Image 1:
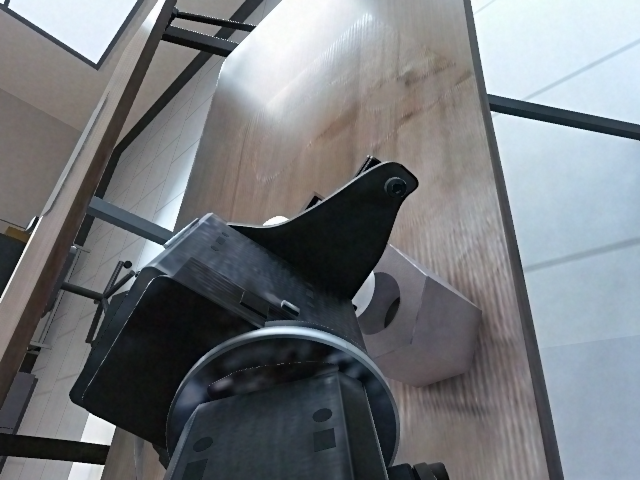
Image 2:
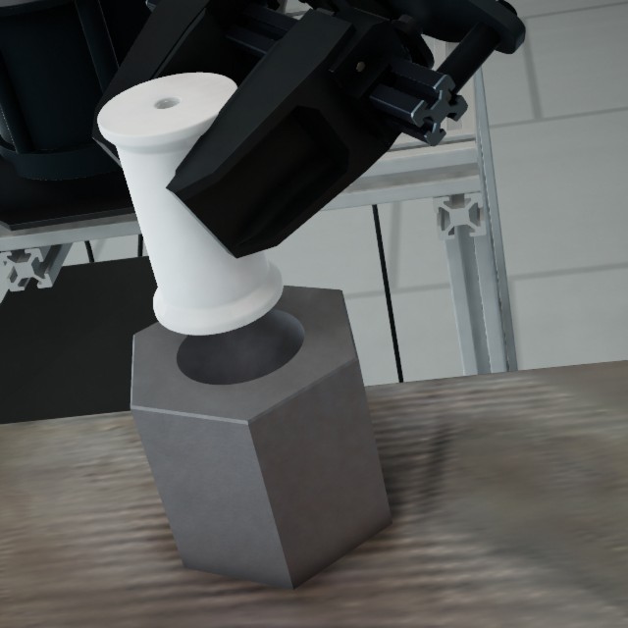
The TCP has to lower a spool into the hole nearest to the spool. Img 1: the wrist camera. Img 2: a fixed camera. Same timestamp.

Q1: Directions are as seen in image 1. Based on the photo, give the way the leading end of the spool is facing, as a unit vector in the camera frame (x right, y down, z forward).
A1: [0.71, 0.39, 0.59]
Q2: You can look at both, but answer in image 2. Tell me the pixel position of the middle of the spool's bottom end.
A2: (219, 297)
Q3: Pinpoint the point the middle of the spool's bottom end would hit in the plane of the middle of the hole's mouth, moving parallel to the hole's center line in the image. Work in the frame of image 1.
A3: (370, 300)
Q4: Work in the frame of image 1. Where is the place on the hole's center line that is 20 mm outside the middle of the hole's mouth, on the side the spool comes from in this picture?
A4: (345, 288)
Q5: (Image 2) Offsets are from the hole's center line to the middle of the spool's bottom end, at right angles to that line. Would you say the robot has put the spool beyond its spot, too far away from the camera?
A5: No
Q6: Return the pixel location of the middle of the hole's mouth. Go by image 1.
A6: (373, 302)
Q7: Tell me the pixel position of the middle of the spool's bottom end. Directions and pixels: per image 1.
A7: (349, 290)
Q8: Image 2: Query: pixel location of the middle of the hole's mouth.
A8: (240, 344)
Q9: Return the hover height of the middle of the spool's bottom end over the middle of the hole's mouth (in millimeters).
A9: 15.0 mm
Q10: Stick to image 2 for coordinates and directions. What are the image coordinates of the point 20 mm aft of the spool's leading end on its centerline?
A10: (199, 222)
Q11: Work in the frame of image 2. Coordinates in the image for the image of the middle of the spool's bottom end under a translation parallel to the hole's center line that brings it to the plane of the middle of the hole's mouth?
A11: (233, 350)
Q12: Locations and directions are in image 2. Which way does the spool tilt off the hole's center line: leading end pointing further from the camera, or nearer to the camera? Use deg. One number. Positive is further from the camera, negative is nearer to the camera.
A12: +1
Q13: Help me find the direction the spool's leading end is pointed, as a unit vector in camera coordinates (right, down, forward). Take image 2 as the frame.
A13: [0.18, 0.82, 0.55]
